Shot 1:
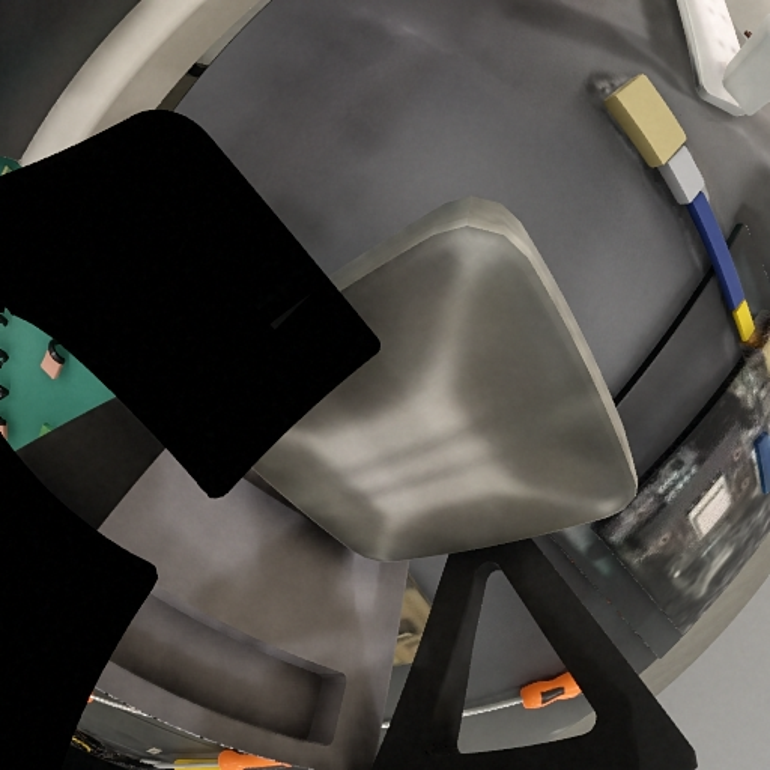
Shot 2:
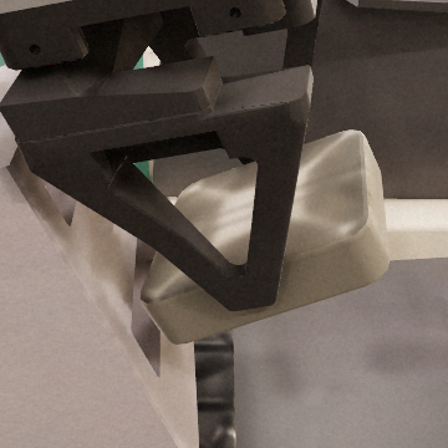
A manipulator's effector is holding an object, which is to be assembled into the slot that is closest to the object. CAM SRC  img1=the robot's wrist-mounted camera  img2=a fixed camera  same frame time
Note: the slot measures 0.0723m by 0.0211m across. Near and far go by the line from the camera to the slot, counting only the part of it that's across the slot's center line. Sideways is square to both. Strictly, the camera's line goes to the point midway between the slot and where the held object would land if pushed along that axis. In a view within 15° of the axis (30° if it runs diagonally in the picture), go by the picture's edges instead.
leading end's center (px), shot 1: [297, 471]
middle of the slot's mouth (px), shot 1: [286, 471]
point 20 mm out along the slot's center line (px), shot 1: [321, 438]
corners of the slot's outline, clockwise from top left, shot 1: [203, 378], [385, 504], [374, 557], [166, 423]
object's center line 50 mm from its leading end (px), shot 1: [467, 411]
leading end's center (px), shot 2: [171, 260]
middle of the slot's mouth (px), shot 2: [148, 288]
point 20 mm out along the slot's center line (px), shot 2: [203, 266]
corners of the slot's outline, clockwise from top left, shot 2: [138, 214], [161, 256], [159, 380], [130, 331]
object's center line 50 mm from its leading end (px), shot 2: [305, 215]
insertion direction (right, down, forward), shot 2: [-0.93, 0.36, -0.12]
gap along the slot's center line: 11.5 mm
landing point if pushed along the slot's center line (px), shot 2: [139, 273]
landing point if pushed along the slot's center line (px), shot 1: [278, 488]

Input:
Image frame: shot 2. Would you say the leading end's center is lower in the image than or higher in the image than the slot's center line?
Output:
higher

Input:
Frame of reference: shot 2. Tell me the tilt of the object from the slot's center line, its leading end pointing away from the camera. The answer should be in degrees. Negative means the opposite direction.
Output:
15

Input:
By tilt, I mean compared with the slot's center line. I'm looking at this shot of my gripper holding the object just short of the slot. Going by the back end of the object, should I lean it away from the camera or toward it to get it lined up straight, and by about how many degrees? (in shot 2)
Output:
Away from the camera, 15°

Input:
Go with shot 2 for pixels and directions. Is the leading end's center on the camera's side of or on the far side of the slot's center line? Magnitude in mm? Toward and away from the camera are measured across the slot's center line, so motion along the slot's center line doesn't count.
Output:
camera's side, 3.5 mm

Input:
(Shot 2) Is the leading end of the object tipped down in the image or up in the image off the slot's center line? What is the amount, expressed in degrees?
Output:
up, 3°
